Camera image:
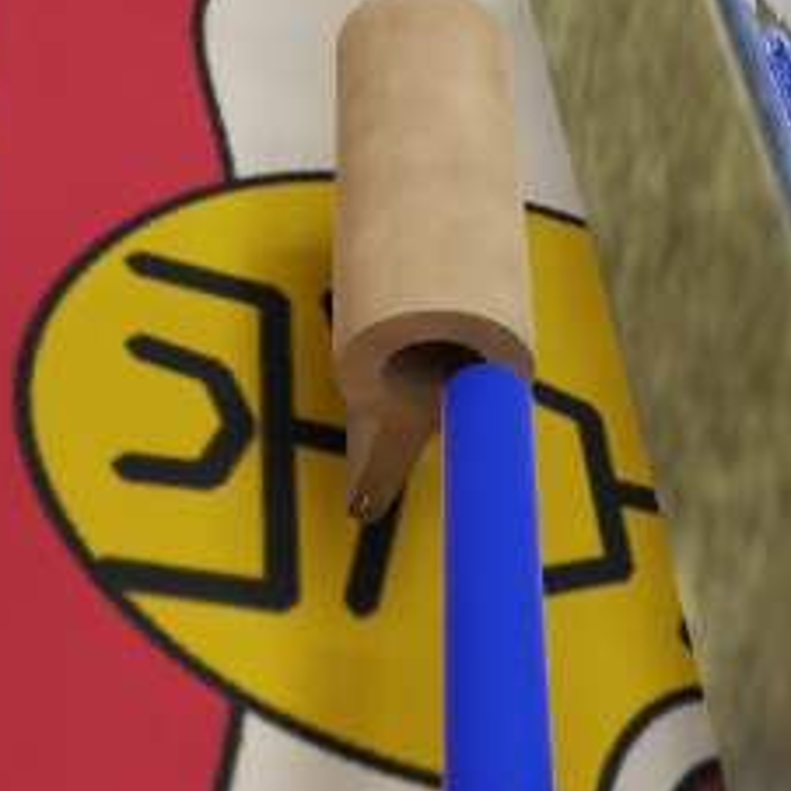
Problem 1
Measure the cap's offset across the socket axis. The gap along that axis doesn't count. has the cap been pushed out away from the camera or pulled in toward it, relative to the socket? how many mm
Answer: pulled in toward the camera, 2 mm
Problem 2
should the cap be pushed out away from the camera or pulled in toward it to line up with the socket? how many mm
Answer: pushed out away from the camera, 2 mm
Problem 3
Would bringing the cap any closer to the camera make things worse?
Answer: Yes
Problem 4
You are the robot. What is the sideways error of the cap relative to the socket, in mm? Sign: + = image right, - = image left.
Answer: +4 mm
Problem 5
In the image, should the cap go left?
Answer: Yes
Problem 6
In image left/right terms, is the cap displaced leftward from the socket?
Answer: No
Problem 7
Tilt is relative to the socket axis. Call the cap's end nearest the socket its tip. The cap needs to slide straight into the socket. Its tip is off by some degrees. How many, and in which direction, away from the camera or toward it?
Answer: 5 degrees, away from the camera.
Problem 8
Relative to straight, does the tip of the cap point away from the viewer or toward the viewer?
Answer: away
